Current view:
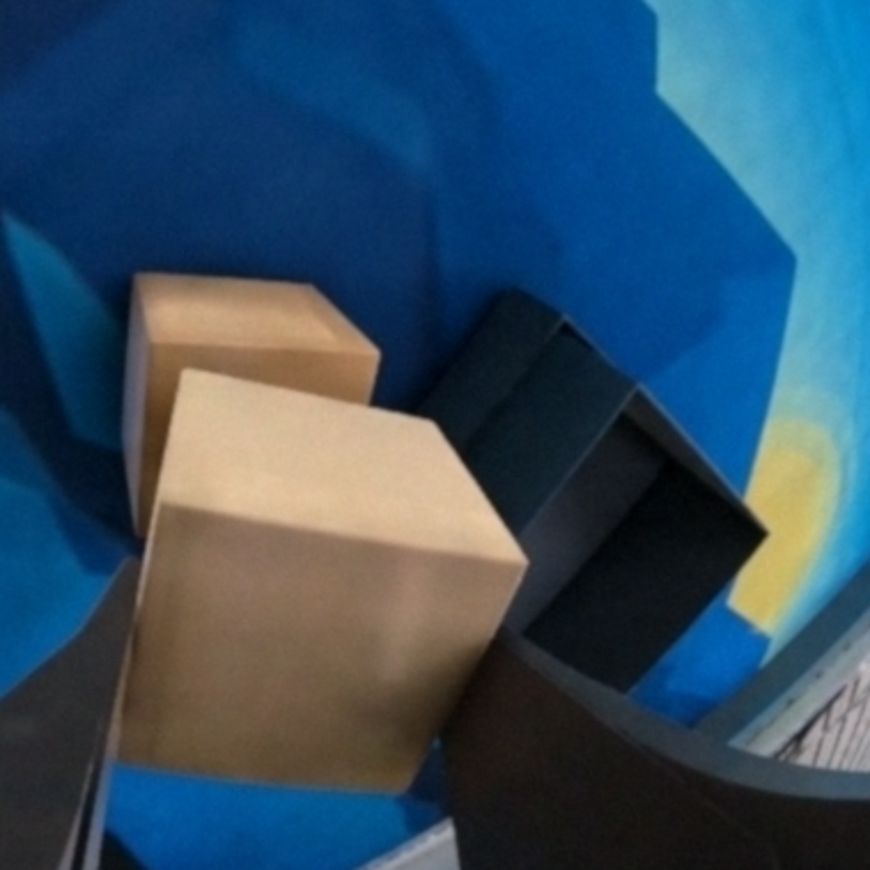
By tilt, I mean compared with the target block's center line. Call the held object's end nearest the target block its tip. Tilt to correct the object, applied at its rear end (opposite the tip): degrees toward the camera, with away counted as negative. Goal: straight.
-10°

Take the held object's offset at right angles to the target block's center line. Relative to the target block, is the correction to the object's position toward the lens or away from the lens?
Toward the lens

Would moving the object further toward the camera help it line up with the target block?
Yes

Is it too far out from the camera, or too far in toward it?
Too far out from the camera, 3.9 mm.

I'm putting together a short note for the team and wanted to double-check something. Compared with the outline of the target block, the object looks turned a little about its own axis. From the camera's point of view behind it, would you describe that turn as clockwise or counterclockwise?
Clockwise

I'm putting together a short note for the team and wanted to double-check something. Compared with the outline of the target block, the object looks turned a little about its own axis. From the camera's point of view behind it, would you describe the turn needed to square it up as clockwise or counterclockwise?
Counterclockwise

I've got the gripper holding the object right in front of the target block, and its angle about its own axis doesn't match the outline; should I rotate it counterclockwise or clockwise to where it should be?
Rotate it 6° counterclockwise.

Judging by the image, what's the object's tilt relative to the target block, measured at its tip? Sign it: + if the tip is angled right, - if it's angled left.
8°

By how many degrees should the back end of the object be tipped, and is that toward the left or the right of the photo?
8°, toward the right.
